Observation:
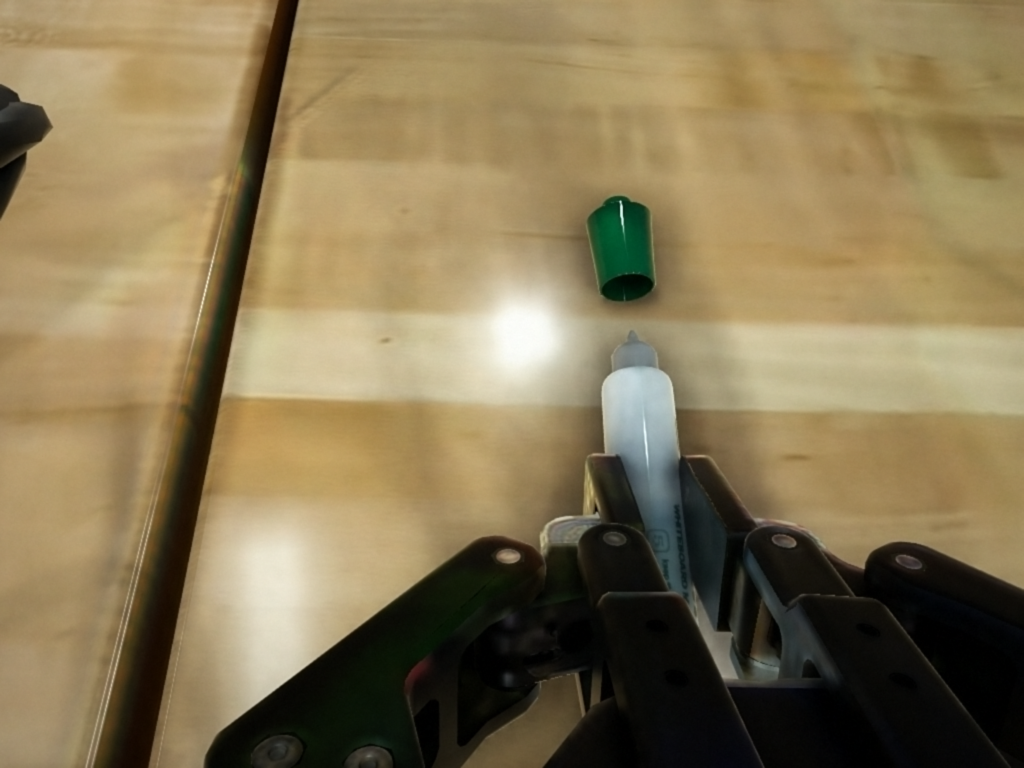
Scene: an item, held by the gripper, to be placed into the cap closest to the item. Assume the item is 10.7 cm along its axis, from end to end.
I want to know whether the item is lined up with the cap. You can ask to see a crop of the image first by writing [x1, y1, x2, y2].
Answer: [480, 200, 810, 530]
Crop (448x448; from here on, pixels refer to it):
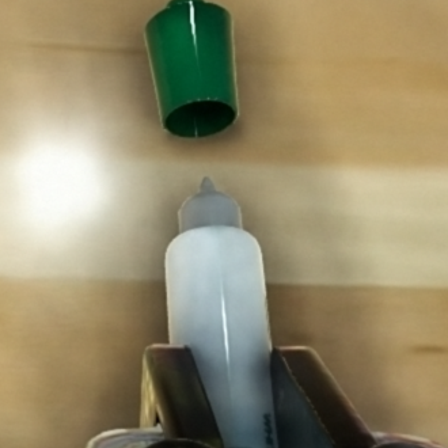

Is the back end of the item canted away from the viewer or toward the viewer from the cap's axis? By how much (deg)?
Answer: toward, 6 degrees

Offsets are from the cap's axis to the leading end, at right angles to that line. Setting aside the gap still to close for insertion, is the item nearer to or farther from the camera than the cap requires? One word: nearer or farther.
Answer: farther

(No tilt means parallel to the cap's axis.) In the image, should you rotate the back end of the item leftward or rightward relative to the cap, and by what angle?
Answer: Rightward, 2°

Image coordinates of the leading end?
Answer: [206, 178]

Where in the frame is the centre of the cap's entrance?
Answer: [199, 119]

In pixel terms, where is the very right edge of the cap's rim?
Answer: [235, 113]

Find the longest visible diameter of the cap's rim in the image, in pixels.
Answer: 70 px

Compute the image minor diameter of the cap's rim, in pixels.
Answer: 35 px

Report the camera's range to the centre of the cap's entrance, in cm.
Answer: 19.5 cm

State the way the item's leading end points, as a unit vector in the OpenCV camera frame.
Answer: [0.01, -0.88, 0.48]

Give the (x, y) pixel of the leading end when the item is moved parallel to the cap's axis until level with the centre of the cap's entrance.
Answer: [199, 124]

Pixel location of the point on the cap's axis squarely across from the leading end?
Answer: [206, 172]
